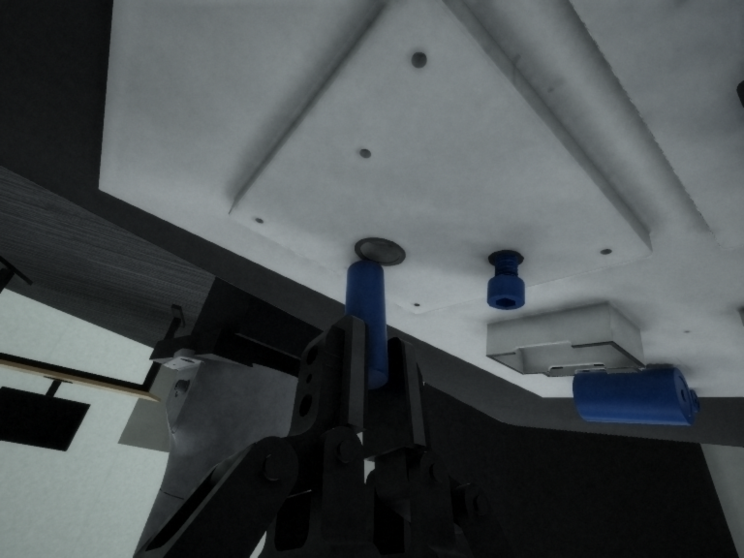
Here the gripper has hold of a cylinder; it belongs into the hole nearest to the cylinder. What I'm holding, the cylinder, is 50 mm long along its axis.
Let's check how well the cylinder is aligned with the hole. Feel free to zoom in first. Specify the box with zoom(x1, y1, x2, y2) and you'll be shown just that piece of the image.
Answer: zoom(320, 230, 440, 350)
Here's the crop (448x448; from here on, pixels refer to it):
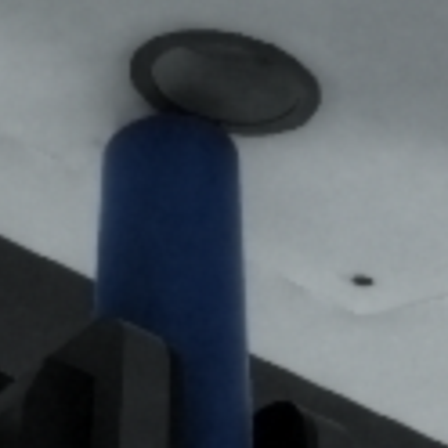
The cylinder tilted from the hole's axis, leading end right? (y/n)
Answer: No
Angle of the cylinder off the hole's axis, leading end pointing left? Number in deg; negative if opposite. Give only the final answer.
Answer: 10
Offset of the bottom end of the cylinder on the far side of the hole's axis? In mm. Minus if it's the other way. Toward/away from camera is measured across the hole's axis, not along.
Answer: 9.8
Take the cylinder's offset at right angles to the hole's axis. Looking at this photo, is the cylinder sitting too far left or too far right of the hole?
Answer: It's sitting too far left.
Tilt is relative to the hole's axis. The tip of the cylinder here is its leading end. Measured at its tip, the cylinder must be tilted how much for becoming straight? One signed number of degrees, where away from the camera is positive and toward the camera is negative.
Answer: -17°
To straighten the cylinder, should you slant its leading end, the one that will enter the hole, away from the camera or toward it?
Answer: toward
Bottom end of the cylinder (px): (170, 159)
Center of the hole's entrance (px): (224, 86)
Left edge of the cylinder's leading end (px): (102, 153)
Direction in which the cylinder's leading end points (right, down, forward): [-0.02, -0.73, 0.68]
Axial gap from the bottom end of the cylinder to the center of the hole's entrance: 5.2 mm
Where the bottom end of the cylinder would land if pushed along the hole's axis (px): (179, 121)
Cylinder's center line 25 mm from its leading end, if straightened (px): (126, 359)
